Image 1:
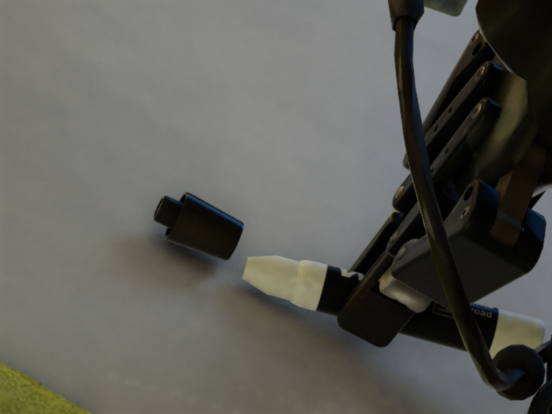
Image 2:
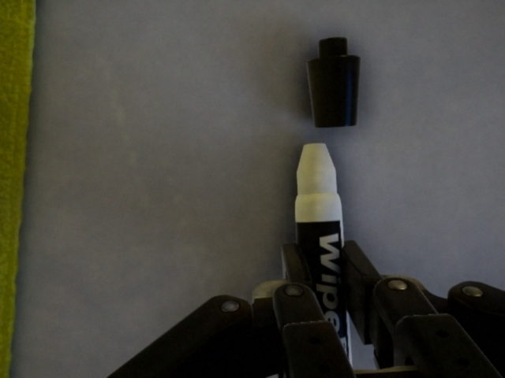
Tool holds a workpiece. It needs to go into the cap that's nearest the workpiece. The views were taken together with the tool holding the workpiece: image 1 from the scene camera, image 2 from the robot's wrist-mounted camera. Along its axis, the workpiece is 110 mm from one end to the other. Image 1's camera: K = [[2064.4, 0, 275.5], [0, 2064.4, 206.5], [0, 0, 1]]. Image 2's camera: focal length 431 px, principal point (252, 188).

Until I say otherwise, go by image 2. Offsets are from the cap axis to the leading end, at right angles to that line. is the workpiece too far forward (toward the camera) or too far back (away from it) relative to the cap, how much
too far back, 2 mm
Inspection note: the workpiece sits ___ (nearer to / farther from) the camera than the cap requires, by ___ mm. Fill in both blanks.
Farther from, 2 mm
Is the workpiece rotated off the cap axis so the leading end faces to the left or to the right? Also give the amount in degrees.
left, 1°
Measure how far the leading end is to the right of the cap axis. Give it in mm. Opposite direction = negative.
-8
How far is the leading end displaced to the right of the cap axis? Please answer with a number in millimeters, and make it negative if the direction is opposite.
-8
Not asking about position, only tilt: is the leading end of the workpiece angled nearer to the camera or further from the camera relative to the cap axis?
further
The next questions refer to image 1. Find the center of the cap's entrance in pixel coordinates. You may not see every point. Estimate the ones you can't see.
(234, 241)
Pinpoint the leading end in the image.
(244, 267)
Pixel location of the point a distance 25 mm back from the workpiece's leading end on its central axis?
(311, 285)
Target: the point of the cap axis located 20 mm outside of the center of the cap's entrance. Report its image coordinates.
(283, 263)
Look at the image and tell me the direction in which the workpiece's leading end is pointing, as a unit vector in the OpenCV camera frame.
[-0.97, -0.26, -0.03]
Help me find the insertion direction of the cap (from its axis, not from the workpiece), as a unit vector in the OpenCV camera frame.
[-0.90, -0.41, -0.16]
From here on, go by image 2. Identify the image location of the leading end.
(314, 144)
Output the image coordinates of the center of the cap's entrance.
(335, 125)
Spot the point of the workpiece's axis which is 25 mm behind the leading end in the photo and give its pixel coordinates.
(318, 211)
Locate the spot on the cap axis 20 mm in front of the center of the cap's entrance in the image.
(337, 179)
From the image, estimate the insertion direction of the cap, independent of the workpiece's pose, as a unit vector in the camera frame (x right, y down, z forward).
[-0.06, -0.98, -0.16]
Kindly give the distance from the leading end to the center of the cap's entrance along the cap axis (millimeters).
7 mm
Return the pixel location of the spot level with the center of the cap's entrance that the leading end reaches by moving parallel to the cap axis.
(313, 126)
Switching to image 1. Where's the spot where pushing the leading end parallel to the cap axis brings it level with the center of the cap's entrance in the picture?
(227, 260)
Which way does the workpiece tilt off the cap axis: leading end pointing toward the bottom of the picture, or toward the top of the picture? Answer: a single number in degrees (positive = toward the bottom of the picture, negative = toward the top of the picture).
9
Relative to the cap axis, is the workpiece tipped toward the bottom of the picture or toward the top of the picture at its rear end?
up
